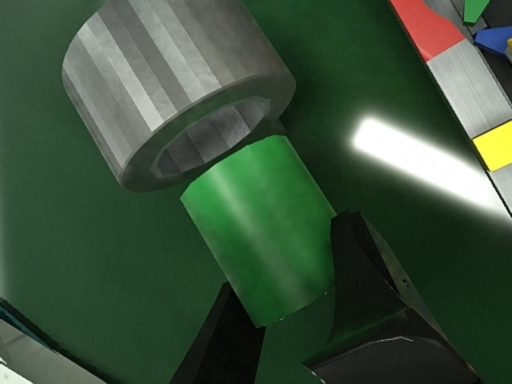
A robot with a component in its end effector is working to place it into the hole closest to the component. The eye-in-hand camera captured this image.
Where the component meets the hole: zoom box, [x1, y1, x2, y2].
[100, 40, 390, 330]
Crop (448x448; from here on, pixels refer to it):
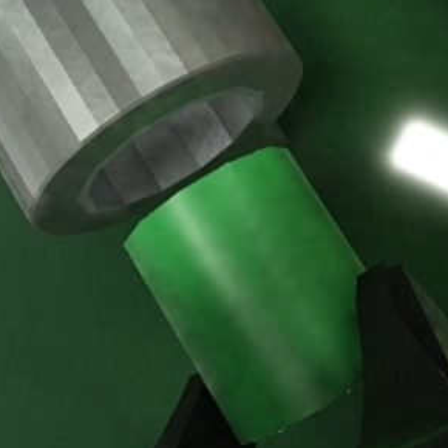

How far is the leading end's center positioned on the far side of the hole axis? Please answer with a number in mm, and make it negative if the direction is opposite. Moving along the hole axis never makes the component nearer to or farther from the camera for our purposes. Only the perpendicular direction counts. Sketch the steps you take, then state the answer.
Leading end at (206, 200), hole at (174, 154)
Gap along the axis ≈ 13.2 mm
Pushed straight in, it lands at (180, 157)
Its miss has a component of 5.5 px away from the camera
Scale that way ≈ 1.2 px/mm
Offset = 5.5 / 1.2 = 4.6 mm
Final answer: 4.6

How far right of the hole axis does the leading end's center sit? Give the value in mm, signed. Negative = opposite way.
0.8

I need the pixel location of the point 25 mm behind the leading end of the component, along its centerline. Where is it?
(259, 285)

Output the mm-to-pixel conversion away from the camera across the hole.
1.2

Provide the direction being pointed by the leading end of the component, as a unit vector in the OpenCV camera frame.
[-0.52, -0.84, 0.13]

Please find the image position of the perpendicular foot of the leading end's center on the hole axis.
(201, 198)

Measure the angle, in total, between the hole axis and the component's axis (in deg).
0
